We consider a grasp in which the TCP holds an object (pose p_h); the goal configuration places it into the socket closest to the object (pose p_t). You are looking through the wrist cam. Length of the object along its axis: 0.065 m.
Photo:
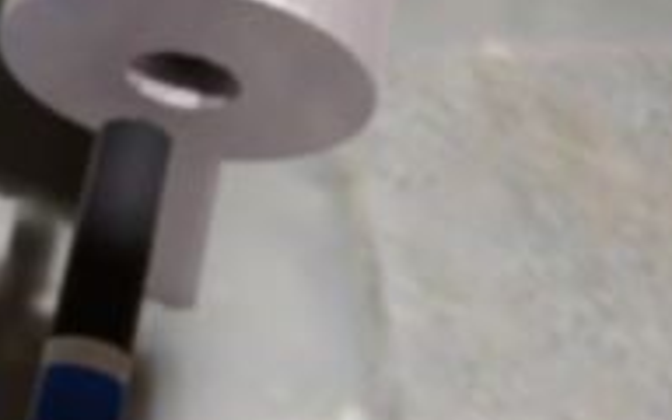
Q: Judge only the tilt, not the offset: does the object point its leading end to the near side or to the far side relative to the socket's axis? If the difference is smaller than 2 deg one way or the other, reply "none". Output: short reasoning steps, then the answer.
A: If it were straight, the object would be seen about 66° from end-on
It's seen about 58° from end-on
Its rear end leans 66 - 58 = 8° to the near side, so its leading end points to the far side
Final answer: far side

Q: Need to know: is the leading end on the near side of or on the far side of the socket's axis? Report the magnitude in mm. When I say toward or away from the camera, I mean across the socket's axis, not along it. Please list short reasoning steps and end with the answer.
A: Leading end at (138, 127), socket at (182, 81)
Gap along the axis ≈ 2.6 mm
Pushed straight in, it lands at (143, 103)
Its miss has a component of 29.8 px to the far side
Scale that way ≈ 4.56 px/mm
Offset = 29.8 / 4.56 = 6.5 mm
Final answer: 6.5 mm to the far side

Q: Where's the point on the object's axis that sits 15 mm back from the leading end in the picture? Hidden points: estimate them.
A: (108, 265)

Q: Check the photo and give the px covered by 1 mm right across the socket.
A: 10.8

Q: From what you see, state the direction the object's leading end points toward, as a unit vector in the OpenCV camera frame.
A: [0.20, -0.82, 0.53]

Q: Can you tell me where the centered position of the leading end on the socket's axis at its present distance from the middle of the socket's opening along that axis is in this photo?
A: (177, 106)
